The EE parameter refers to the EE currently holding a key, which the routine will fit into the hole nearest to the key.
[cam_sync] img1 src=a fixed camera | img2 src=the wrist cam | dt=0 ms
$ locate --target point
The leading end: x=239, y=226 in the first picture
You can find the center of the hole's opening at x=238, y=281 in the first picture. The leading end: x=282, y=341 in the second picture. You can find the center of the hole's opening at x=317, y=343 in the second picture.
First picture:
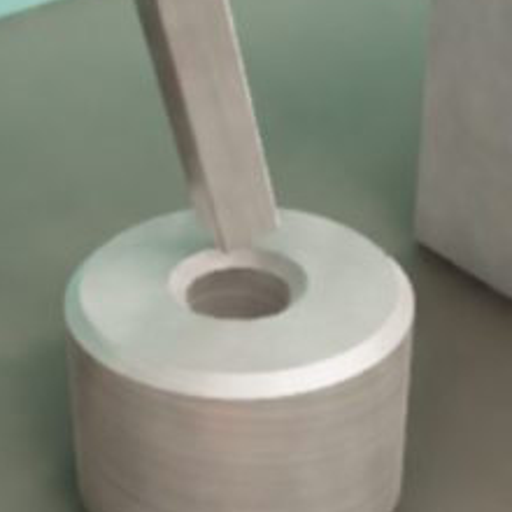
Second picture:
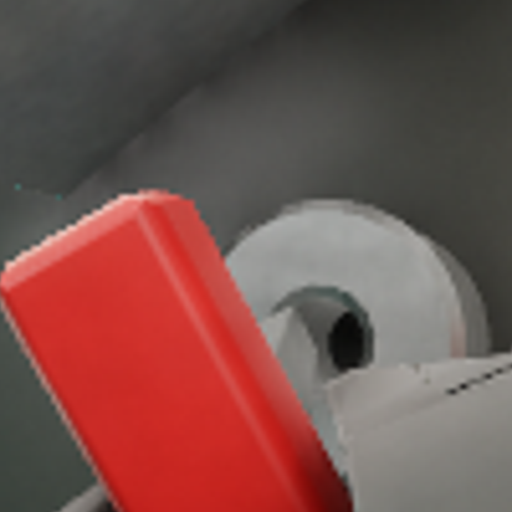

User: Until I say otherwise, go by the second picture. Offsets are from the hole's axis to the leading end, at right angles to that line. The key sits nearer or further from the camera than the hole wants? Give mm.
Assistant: Further, 3.5 mm.
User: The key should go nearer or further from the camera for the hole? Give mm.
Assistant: Nearer, 3.5 mm.
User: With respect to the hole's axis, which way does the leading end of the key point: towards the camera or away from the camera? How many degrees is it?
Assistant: 17 degrees away
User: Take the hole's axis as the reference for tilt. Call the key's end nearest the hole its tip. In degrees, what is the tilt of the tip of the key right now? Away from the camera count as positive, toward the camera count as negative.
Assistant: +17°
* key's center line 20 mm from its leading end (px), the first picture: x=208, y=107
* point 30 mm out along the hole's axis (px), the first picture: x=237, y=58
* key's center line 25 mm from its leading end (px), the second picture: x=269, y=377
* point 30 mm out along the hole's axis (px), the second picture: x=242, y=341
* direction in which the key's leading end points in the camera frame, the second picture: [0.05, -0.20, 0.98]
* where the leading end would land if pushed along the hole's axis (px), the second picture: x=295, y=342
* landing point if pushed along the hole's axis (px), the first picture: x=239, y=267
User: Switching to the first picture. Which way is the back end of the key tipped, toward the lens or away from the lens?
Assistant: Toward the lens
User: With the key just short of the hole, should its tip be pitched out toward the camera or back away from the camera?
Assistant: Out toward the camera
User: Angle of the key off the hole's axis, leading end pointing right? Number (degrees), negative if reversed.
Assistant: 10
